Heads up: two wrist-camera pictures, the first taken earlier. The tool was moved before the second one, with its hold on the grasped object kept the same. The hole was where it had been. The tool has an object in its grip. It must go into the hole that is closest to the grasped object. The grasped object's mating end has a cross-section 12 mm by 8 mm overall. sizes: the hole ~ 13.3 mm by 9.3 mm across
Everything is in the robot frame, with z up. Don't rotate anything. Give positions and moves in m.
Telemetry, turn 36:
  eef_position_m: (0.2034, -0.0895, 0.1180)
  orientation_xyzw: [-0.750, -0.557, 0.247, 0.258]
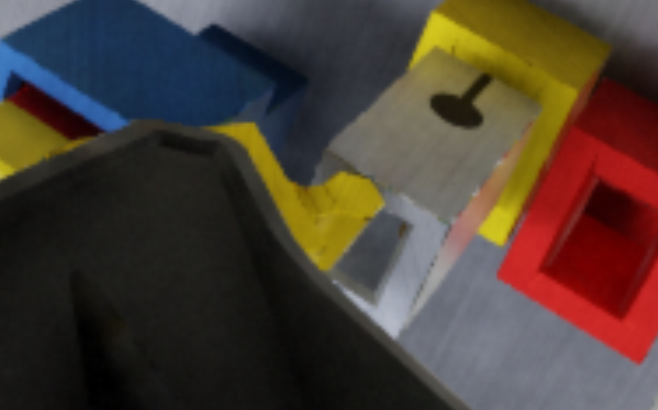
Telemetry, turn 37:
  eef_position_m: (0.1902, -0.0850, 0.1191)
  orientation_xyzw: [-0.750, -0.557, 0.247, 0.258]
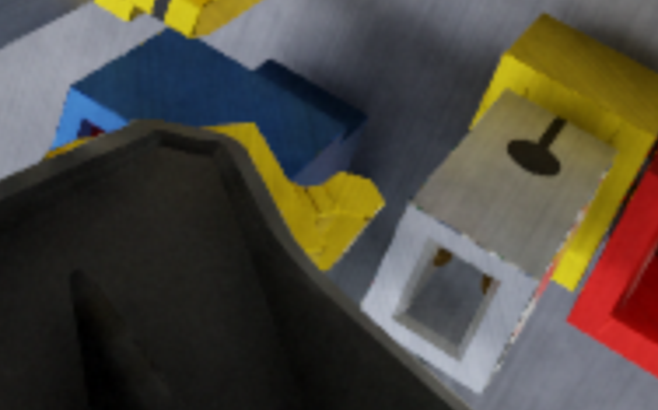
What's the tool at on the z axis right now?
0.1191 m
